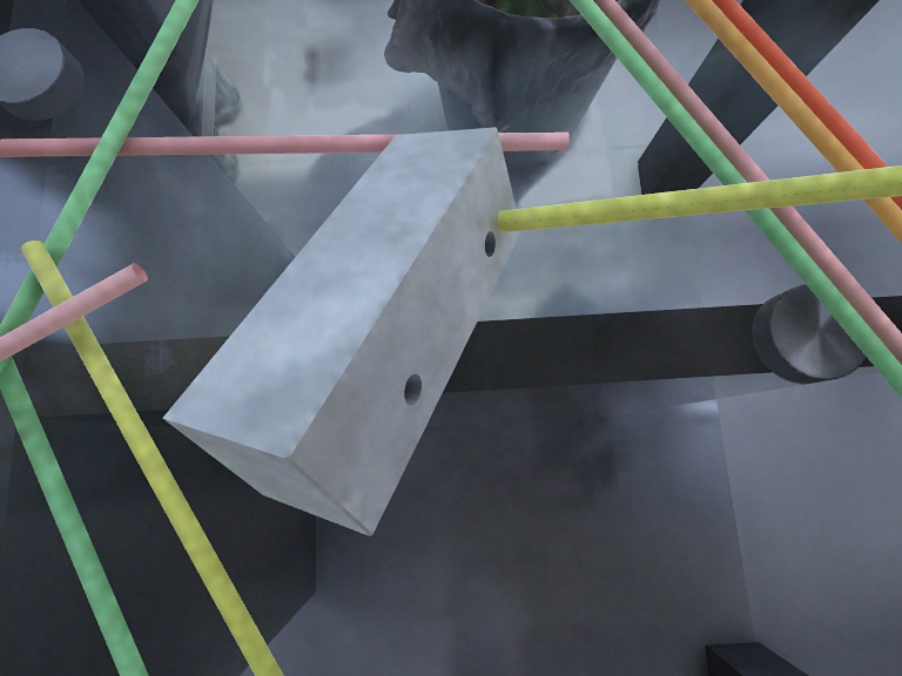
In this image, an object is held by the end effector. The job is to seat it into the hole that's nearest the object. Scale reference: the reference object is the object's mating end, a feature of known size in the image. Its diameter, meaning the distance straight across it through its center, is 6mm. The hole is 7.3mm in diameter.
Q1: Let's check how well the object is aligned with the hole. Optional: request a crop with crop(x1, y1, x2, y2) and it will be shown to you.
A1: crop(450, 140, 600, 290)
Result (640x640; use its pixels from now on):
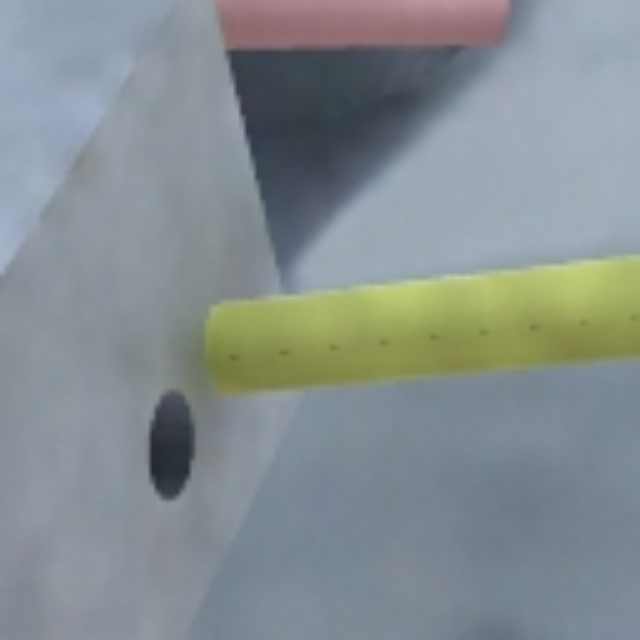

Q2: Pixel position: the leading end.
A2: (221, 350)

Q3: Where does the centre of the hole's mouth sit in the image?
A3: (171, 445)

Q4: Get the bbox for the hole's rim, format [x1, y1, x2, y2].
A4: [148, 390, 194, 501]

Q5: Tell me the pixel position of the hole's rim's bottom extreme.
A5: (169, 501)

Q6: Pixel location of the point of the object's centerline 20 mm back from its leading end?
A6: (524, 318)

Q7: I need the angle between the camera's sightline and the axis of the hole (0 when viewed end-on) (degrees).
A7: 66°

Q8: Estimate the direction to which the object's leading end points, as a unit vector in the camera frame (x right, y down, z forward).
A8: [-0.89, -0.01, 0.46]

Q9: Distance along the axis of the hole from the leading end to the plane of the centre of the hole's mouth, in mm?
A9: 2 mm

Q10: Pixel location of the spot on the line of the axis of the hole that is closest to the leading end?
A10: (198, 446)

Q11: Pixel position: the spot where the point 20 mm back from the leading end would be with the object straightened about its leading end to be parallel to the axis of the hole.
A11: (521, 355)

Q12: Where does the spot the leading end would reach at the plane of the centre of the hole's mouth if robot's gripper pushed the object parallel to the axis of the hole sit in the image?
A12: (194, 349)

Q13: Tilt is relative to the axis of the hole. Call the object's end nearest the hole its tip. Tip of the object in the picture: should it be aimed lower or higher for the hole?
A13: higher

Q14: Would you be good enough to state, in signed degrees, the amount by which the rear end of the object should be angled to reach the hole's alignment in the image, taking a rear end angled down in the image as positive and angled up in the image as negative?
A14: +6°

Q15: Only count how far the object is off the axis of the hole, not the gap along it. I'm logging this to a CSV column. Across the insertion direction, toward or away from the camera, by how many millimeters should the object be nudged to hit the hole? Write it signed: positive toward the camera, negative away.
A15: 3

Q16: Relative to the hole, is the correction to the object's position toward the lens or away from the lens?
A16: Toward the lens

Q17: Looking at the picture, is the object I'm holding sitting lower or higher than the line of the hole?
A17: higher
